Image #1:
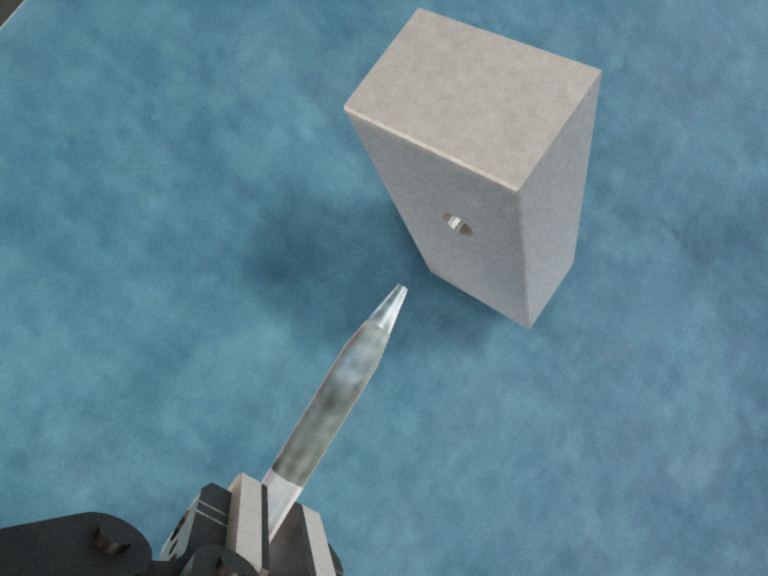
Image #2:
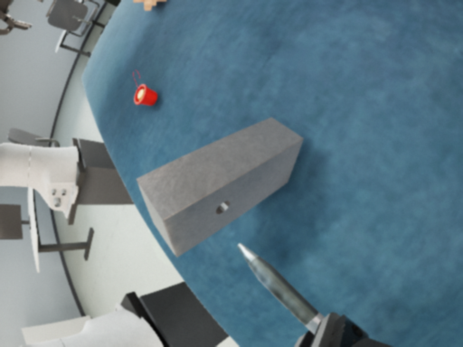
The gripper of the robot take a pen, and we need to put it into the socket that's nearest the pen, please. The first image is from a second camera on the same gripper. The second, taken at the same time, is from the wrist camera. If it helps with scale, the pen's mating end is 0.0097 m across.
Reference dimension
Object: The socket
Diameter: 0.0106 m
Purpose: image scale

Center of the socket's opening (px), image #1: (457, 224)
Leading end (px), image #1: (402, 287)
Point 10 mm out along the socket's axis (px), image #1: (437, 253)
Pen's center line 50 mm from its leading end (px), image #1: (297, 460)
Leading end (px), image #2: (239, 244)
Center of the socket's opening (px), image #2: (223, 207)
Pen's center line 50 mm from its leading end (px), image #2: (305, 313)
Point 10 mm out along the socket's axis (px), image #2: (233, 219)
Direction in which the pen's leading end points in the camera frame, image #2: [-0.61, -0.54, 0.57]
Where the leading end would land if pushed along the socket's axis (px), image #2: (211, 214)
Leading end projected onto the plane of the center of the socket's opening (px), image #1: (456, 212)
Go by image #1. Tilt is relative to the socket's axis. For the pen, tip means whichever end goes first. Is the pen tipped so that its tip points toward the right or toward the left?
Its tip points toward the left.
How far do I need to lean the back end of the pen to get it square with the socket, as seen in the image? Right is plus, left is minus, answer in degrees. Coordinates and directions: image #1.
-3.9°
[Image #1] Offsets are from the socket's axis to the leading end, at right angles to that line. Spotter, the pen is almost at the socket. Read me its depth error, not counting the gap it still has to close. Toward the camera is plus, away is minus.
+8.5 mm
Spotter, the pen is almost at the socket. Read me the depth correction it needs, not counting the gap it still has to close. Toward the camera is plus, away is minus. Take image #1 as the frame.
-8.5 mm
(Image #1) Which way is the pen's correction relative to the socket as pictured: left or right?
Right
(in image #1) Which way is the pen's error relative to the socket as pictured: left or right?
Left
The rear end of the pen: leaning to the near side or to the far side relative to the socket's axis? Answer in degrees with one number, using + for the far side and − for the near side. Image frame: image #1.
-3.9
